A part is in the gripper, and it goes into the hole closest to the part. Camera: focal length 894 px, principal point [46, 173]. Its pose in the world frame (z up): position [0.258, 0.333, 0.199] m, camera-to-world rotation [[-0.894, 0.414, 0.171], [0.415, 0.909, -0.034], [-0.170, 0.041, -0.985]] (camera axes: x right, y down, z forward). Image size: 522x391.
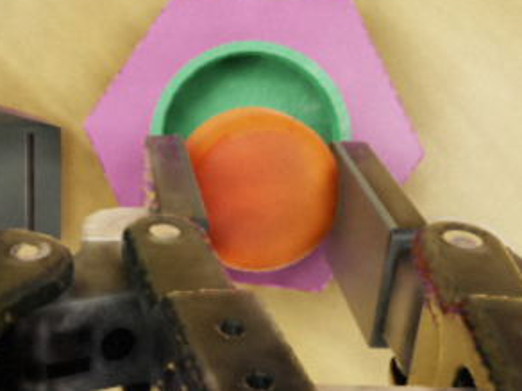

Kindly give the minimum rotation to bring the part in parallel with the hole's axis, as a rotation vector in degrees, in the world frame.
[13, 5, 0]
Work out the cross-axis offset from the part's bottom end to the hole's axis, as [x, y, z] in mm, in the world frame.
[-3.9, -7.3, 0.0]
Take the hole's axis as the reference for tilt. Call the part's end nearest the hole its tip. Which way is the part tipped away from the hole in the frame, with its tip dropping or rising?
rising
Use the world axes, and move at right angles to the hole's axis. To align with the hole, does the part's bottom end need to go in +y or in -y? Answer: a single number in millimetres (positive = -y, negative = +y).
7
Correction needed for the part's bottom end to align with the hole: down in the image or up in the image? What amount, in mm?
8 mm up
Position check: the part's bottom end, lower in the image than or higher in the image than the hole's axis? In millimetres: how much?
8 mm lower
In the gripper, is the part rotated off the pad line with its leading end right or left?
Left
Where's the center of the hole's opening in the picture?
[248, 139]
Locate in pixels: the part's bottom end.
[247, 182]
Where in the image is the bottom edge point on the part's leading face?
[243, 255]
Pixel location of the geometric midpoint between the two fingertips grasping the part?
[249, 185]
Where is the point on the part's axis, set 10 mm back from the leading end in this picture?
[259, 194]
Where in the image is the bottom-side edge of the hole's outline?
[247, 226]
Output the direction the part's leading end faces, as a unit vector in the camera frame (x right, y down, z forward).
[0.00, -0.22, 0.98]
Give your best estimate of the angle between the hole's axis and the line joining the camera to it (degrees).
3
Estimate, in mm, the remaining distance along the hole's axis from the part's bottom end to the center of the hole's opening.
Unclear when looking along the axis: probably 0 to 12 mm. A side view would help.
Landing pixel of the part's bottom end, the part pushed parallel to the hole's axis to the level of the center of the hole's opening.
[245, 180]
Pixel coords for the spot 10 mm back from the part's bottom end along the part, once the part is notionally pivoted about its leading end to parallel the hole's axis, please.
[250, 184]
